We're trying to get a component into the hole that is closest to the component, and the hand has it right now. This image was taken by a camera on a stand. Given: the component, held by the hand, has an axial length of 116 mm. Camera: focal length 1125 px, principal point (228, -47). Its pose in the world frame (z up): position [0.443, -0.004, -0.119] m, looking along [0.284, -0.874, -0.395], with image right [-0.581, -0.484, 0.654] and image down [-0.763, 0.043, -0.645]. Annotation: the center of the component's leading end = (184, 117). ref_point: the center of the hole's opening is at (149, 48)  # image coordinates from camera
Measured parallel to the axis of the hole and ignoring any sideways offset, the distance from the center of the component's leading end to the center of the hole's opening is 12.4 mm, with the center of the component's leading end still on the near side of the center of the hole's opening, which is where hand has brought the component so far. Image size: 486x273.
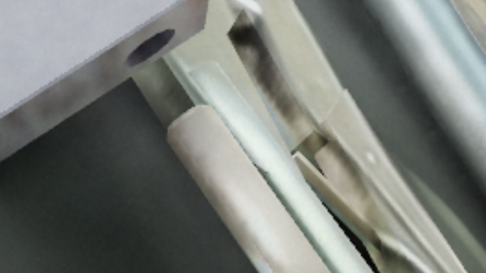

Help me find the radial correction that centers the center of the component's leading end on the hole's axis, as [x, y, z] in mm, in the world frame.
[0.0, 5.4, 5.5]

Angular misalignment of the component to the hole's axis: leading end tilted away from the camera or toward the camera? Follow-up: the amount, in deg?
Toward, 0.3 degrees

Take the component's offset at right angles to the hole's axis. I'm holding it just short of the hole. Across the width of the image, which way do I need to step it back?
To the right.

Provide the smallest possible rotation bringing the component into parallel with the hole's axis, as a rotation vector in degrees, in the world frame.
[0, 0, 0]

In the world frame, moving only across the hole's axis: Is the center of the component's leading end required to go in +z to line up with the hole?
Yes

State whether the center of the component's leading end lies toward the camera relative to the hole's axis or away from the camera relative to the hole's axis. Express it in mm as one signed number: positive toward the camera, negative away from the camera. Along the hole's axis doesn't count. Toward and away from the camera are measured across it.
-7.5

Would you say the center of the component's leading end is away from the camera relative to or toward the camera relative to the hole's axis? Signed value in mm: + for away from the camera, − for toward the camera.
7.5

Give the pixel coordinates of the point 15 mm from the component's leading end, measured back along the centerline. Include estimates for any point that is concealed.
(233, 185)

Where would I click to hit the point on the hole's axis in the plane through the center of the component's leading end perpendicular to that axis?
(189, 103)

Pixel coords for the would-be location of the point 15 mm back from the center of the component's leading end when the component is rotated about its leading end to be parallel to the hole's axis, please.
(233, 185)

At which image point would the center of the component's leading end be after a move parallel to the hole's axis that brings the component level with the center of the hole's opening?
(146, 63)
